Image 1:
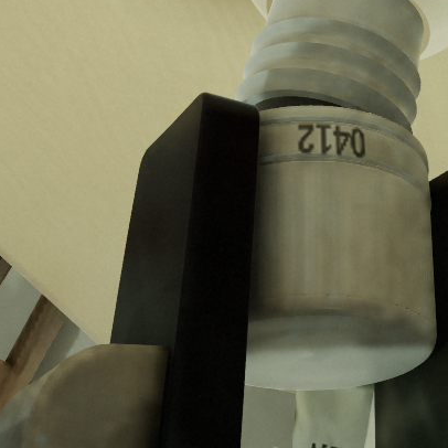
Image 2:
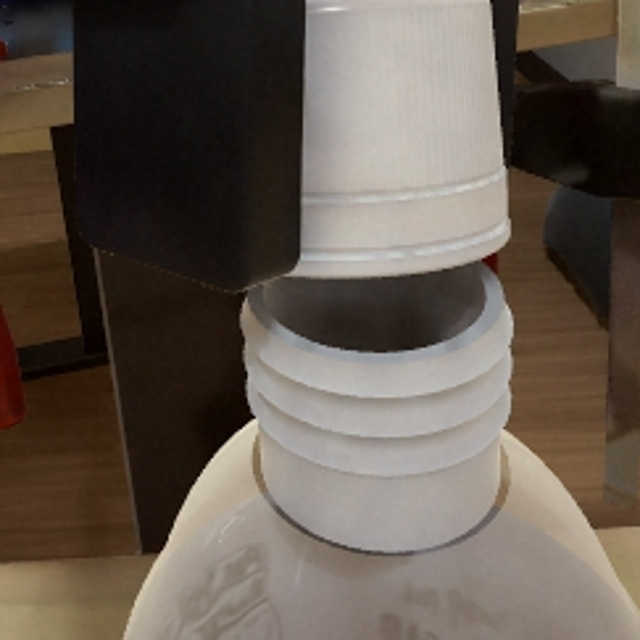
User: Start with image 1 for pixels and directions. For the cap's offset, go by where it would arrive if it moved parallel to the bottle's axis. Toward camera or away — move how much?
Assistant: 3.3 mm away from the camera.
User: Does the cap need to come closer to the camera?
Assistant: No.
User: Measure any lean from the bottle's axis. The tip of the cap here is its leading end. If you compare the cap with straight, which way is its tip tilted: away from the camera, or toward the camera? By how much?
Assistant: Away from the camera, 2.7 degrees
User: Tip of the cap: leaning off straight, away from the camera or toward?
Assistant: Away
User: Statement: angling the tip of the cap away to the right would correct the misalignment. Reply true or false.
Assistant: true
